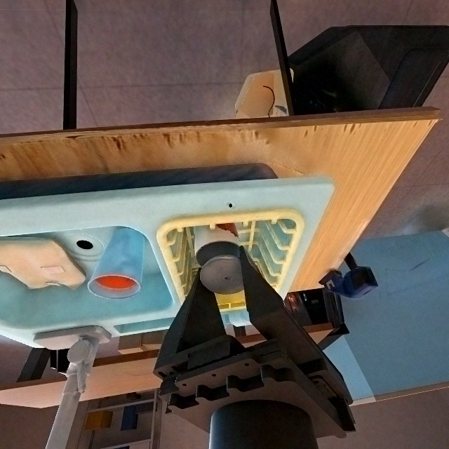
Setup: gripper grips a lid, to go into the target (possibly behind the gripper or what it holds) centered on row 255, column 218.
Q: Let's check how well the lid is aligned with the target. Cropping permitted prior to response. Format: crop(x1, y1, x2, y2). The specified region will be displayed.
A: crop(180, 200, 280, 300)
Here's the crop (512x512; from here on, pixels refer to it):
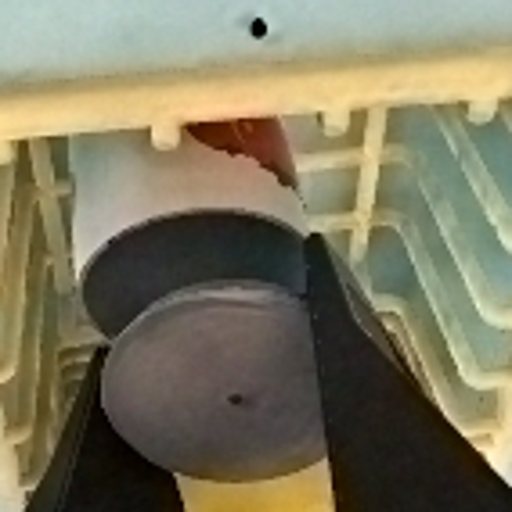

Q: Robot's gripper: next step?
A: Tilt the lid's back end 7° to the right and 13° away from the viewer, pivoting on its leading end. Shift the lid 4.3 mm to the left and 6.0 mm toward the viewer. Then push it straight in.

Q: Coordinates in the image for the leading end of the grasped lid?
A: [235, 366]

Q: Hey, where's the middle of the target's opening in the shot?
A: [197, 284]

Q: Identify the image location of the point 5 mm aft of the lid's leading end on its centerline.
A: [235, 387]

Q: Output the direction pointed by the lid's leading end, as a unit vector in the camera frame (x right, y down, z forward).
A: [0.00, -0.53, 0.85]

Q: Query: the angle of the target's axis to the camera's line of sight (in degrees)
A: 54

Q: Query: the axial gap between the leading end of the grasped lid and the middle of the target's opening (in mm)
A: 14.5

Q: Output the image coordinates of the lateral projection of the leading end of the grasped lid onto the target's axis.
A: [207, 351]

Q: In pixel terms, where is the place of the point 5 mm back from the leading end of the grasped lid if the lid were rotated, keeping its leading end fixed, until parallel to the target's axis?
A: [239, 391]

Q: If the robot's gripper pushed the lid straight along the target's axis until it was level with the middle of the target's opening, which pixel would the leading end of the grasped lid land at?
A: [224, 300]

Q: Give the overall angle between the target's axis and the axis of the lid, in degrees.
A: 15
